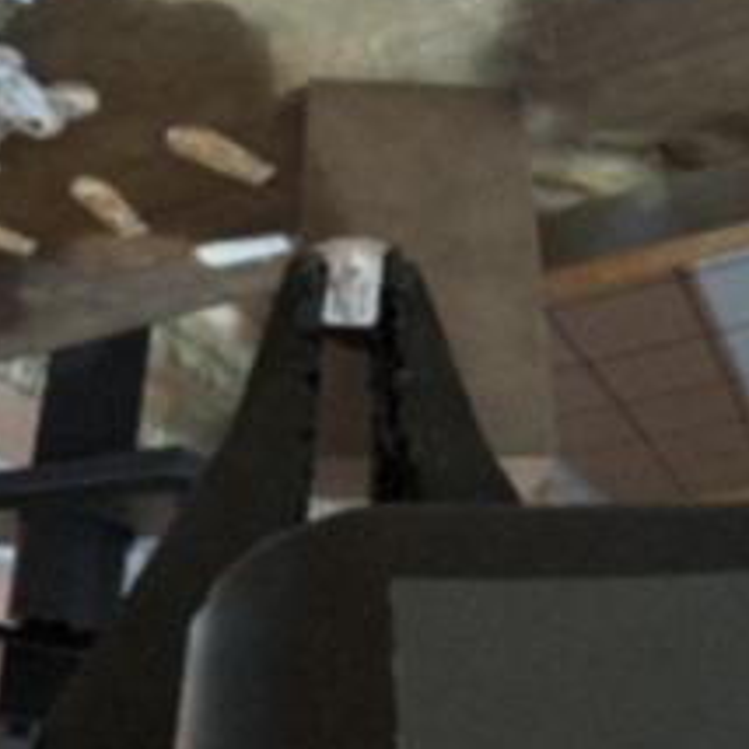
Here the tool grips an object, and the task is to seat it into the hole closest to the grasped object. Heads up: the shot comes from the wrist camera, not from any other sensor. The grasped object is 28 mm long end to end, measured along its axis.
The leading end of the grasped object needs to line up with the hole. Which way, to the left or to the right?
Right
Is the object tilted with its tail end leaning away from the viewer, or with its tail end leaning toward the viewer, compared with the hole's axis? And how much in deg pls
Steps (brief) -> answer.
Leading end at [346, 321]
20 mm back along its center line: [351, 268]
If it were straight, that would be at [353, 256]
The difference has a component of 11.0 px toward the viewer
At about 6.24 px/mm, that's 11.0 / 6.24 = 1.8 mm
Its tail end leans asin(1.8 / 20) = 5° that way, so its leading end points away from the viewer
Final answer: 5 degrees toward
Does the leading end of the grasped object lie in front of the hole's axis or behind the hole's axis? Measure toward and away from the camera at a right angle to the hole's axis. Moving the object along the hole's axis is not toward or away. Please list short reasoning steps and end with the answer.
Leading end at [346, 321], hole at [358, 338]
Gap along the axis ≈ 24.4 mm
Pushed straight in, it lands at [339, 383]
Its miss has a component of 46.9 px toward the viewer
Scale that way ≈ 5.02 px/mm
Offset = 46.9 / 5.02 = 9.3 mm
Final answer: In front
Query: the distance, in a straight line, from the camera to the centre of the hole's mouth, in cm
17.8 cm
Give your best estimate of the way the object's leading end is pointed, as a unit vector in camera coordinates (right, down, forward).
[0.00, 0.46, 0.89]
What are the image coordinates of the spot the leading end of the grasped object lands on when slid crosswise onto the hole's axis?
[367, 272]
